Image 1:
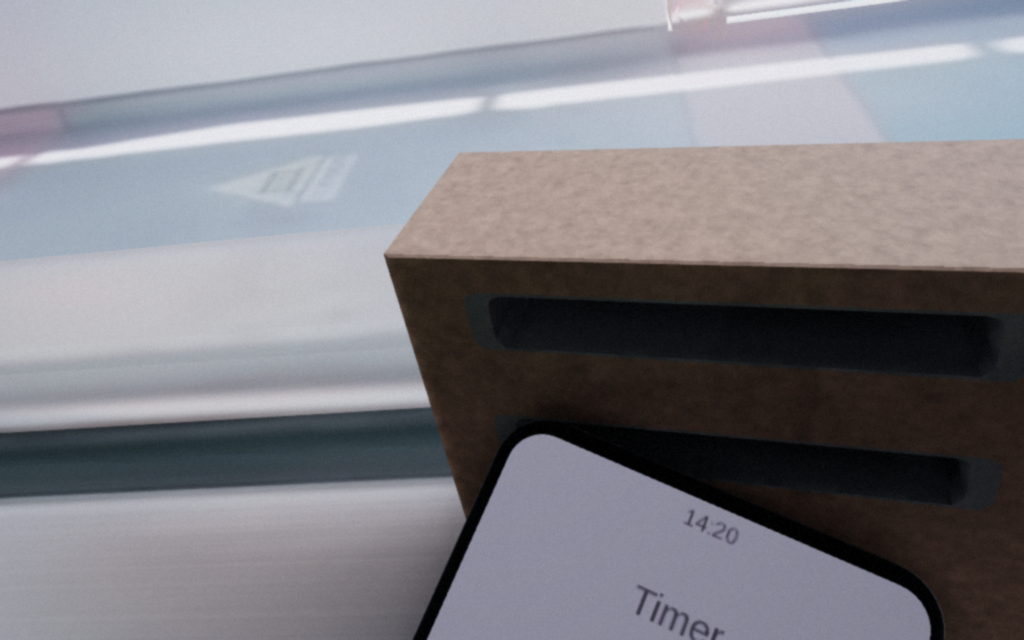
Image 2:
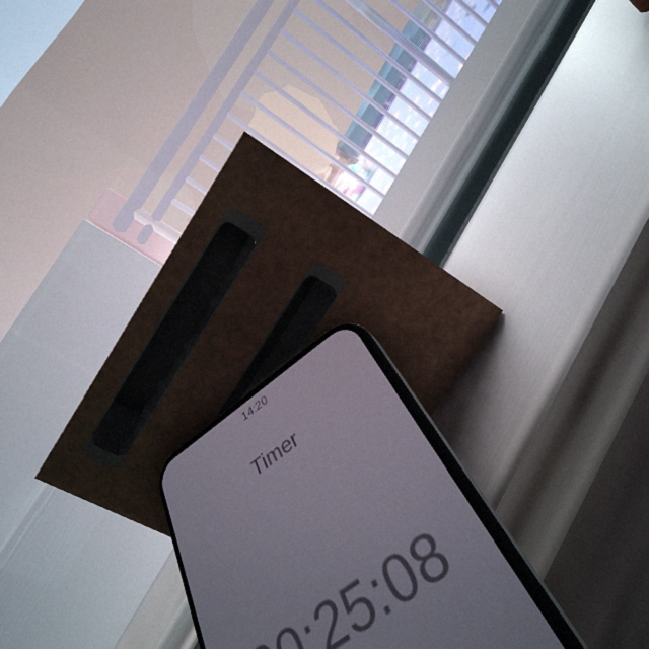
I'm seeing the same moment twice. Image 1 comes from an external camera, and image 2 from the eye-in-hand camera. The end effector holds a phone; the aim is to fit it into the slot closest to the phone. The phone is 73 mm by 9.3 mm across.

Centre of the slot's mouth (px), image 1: (723, 458)
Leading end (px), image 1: (722, 492)
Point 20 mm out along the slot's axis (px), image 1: (710, 554)
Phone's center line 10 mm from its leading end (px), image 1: (700, 549)
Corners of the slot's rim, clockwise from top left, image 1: (513, 417), (973, 459), (962, 506), (523, 458)
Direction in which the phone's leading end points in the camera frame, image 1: [0.41, -0.89, 0.21]
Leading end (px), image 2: (256, 395)
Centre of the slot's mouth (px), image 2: (255, 388)
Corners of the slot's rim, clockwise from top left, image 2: (308, 272), (339, 291), (206, 497), (174, 482)
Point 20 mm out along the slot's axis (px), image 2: (260, 415)
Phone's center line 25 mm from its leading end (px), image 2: (290, 470)
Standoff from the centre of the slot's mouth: 7.8 mm
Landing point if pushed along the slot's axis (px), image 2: (255, 386)
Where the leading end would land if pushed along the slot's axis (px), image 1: (726, 456)
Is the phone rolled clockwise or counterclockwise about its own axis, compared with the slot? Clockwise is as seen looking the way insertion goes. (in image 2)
Clockwise
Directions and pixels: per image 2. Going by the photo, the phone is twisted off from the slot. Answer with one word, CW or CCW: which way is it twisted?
CW
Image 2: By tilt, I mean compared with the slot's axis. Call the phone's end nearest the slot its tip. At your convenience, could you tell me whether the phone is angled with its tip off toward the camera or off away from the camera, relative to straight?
Toward
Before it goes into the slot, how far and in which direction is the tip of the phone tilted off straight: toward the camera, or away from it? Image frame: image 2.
33° toward the camera
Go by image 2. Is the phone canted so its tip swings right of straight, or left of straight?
Left
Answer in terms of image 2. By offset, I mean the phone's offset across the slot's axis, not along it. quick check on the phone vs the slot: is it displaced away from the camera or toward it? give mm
toward the camera, 0.8 mm
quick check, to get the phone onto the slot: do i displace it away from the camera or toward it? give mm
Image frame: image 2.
away from the camera, 0.8 mm
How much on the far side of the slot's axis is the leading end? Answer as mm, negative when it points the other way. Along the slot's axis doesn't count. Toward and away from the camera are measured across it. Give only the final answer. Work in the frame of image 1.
-0.6
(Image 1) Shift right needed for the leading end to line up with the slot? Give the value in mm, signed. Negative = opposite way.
-0.5
